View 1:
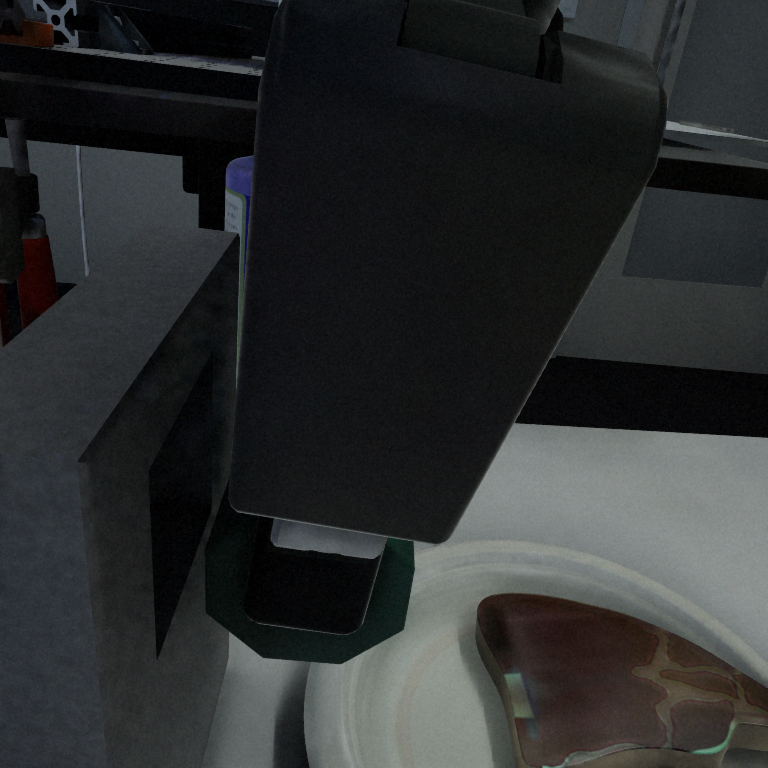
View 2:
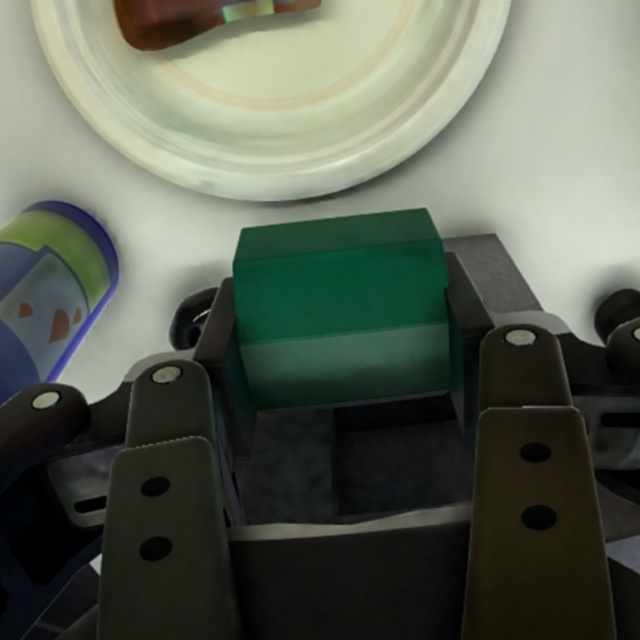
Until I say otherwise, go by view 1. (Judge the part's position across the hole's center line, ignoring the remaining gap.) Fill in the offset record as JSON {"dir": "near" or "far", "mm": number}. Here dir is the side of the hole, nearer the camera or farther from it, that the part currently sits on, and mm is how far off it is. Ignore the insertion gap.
{"dir": "far", "mm": 21}

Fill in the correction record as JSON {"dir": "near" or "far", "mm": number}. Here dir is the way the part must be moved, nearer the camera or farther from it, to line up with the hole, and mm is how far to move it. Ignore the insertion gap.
{"dir": "near", "mm": 21}

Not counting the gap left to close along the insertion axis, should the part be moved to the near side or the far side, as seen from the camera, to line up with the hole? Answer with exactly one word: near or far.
near

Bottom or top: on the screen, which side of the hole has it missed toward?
bottom

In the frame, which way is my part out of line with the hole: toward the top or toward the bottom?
bottom
